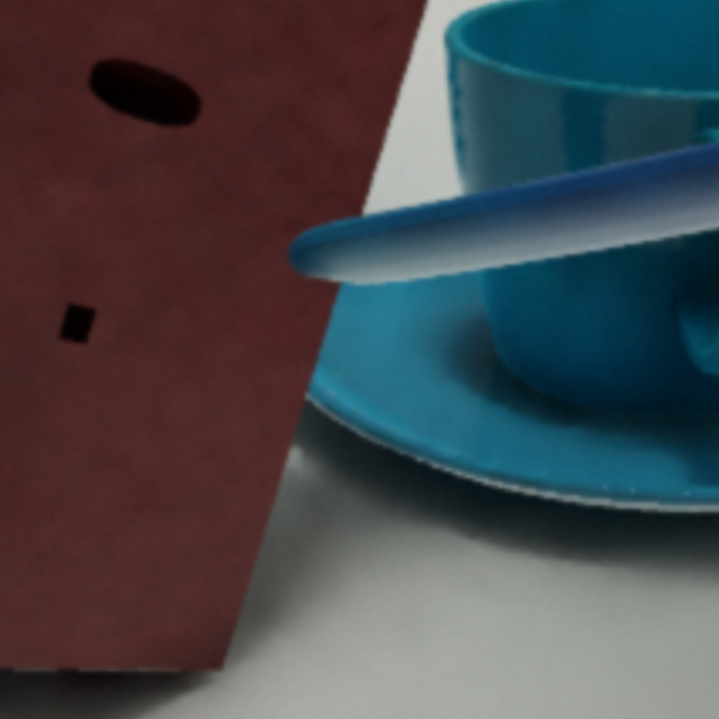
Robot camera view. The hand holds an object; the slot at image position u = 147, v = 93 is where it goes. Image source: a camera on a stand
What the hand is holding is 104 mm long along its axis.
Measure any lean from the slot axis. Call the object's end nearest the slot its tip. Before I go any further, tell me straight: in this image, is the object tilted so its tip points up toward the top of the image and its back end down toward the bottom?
No

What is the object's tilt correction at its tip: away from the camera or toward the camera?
The tip needs 6° toward the camera.

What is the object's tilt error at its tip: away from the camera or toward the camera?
The tip is off by 6° away from the camera.

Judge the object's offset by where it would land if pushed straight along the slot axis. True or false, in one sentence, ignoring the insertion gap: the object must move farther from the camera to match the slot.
False, it must not move farther from the camera.

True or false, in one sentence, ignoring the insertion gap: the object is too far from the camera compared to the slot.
True, it is too far from the camera.
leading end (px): (306, 263)
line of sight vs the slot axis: 42 degrees
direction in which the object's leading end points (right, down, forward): [-0.72, 0.11, 0.68]
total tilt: 21 degrees
